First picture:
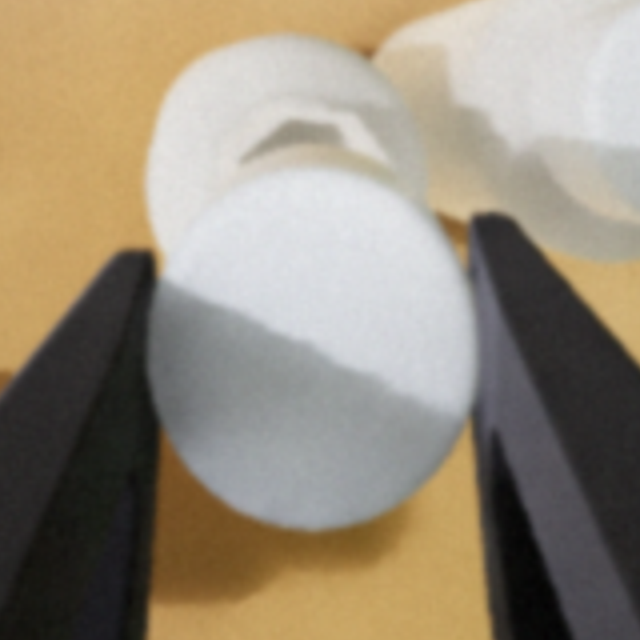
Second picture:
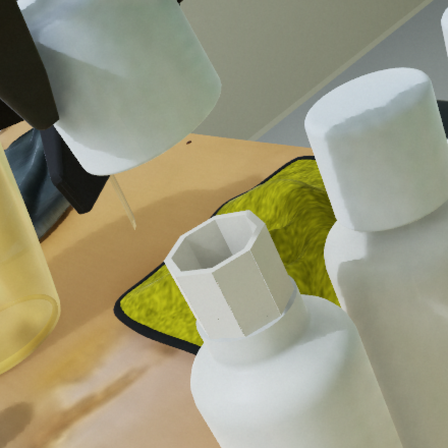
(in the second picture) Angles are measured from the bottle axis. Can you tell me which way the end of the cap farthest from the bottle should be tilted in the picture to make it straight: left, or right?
Right

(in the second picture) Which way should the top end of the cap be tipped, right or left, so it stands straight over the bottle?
It should be tipped right.

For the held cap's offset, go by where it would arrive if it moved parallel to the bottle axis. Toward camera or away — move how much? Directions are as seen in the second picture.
6 mm away from the camera.

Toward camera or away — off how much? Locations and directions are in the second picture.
6 mm toward the camera.

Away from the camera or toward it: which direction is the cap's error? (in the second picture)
Toward the camera.

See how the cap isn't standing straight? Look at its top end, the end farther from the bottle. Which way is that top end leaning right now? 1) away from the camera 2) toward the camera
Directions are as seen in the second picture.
2
